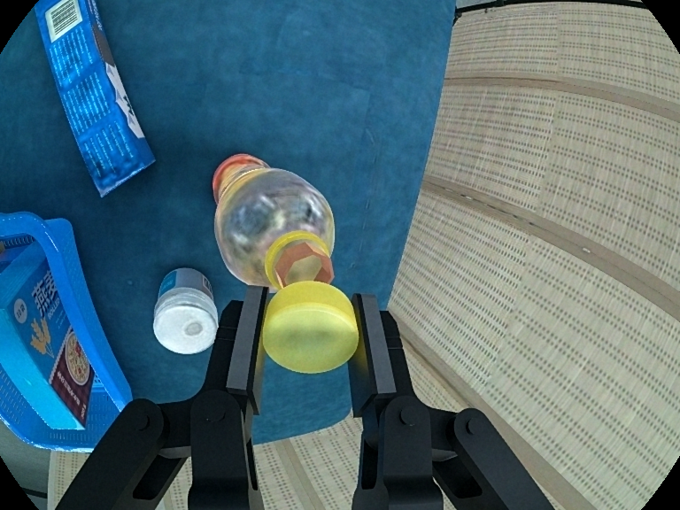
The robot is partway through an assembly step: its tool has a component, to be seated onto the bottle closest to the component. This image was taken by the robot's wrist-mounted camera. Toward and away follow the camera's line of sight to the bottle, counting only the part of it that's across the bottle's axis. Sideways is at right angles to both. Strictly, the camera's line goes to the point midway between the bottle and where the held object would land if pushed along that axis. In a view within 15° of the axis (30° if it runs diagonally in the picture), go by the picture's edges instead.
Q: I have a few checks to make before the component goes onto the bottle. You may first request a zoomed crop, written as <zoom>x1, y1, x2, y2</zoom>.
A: <zoom>180, 210, 380, 410</zoom>
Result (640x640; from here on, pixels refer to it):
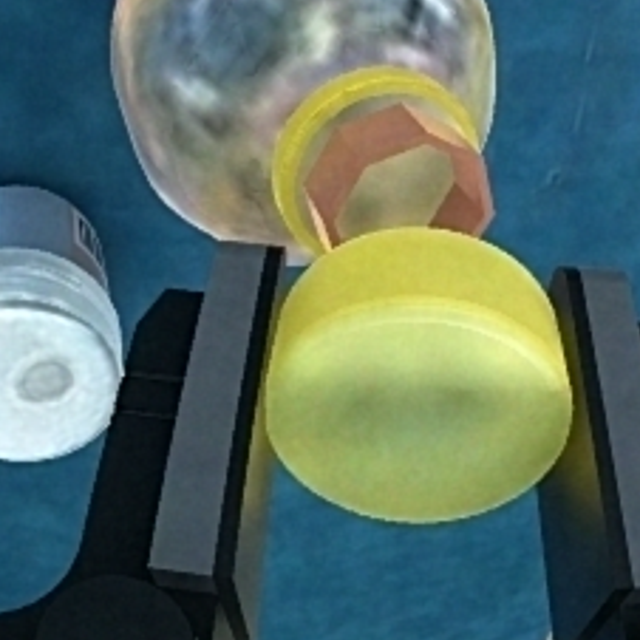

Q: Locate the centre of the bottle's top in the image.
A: x=412, y=217

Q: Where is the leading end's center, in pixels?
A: x=417, y=340

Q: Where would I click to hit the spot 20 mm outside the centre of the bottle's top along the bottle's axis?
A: x=477, y=305

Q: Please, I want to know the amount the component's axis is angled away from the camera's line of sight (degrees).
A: 39

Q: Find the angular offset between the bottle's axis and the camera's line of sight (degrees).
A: 38

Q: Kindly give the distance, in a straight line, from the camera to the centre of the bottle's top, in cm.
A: 11.3 cm

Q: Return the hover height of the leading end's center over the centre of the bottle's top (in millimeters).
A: 23.4

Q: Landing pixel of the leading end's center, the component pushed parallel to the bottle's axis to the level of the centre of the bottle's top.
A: x=349, y=229

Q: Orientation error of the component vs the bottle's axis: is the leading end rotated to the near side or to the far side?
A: far side

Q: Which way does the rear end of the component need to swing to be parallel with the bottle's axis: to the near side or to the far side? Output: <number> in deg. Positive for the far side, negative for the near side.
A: 11

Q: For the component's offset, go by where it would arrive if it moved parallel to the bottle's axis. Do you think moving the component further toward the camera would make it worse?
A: Yes

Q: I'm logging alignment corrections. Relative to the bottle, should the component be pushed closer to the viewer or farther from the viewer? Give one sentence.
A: It should be pushed farther from the viewer.

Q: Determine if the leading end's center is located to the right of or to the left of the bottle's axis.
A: left

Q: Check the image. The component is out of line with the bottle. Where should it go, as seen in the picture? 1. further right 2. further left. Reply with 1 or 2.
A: 1
